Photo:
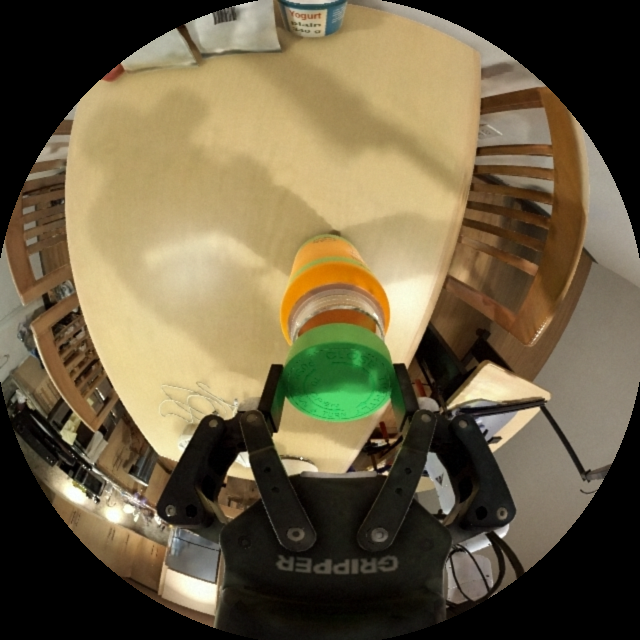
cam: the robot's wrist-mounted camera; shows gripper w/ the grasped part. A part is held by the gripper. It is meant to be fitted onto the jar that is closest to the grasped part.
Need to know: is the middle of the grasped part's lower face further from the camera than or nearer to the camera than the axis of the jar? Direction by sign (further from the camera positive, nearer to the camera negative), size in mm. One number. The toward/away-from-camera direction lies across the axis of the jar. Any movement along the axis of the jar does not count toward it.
12
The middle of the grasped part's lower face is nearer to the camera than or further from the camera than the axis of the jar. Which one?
further
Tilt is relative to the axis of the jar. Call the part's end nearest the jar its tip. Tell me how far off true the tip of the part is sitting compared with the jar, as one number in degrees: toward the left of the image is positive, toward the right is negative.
-4°
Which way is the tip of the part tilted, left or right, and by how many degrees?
Right, 4 degrees
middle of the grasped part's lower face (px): (338, 368)
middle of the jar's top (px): (339, 348)
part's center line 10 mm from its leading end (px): (338, 379)
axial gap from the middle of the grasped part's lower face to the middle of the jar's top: 7 mm
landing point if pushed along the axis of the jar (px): (337, 361)
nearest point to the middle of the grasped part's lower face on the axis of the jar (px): (340, 354)
